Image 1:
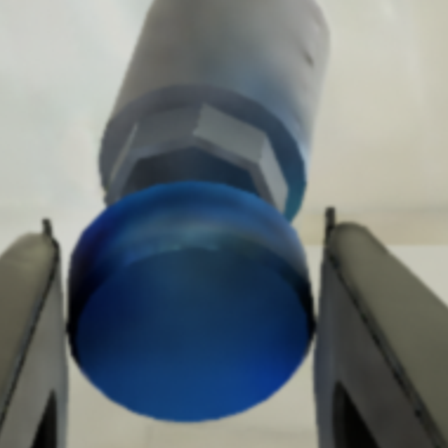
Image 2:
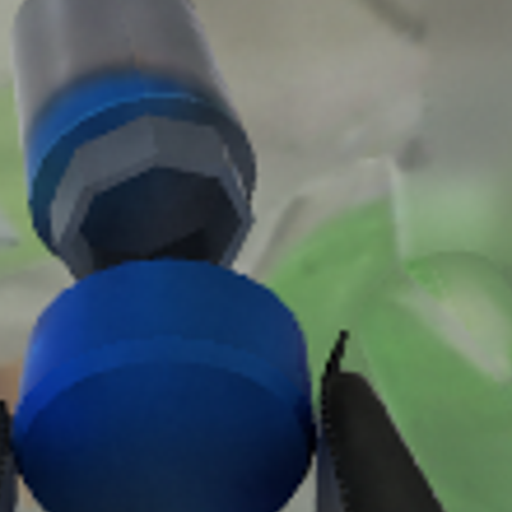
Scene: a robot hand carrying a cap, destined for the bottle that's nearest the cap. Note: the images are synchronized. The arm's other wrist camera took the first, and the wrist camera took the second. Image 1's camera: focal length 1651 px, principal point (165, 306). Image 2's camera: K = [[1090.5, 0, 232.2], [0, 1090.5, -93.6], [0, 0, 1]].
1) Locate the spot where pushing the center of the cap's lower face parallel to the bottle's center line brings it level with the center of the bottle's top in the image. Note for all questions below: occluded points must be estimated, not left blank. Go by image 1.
(208, 200)

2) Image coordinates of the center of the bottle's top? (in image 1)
(192, 210)

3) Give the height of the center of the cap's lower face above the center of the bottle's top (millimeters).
14.6

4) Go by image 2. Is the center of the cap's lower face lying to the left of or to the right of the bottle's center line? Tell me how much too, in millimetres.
2.1 mm left

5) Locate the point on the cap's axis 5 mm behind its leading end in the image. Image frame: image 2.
(166, 411)

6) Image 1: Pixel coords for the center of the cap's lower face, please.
(187, 278)

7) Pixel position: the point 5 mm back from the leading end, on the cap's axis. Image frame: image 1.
(189, 308)

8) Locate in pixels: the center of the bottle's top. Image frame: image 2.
(157, 234)

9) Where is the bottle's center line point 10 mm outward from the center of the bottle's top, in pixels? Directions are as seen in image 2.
(176, 309)

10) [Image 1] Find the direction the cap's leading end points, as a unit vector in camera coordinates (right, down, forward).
[-0.04, -0.64, 0.76]

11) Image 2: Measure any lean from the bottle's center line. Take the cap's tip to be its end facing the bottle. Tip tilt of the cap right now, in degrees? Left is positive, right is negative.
-12°

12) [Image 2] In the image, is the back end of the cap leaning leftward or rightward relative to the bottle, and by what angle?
Leftward, 12°

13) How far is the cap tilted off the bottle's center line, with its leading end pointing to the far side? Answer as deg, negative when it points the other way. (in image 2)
2

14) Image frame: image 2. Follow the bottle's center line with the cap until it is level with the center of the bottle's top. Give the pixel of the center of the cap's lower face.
(139, 250)

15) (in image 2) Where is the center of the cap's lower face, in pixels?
(167, 364)

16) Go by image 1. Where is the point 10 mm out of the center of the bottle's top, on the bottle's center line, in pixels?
(177, 263)

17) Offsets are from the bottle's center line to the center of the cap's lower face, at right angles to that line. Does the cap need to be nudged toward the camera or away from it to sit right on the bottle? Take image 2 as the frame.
Toward it

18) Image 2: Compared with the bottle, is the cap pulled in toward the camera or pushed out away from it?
Pushed out

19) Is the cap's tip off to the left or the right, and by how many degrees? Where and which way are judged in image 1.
The left, 12°

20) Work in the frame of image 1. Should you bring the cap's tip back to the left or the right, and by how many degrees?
The right, 12°
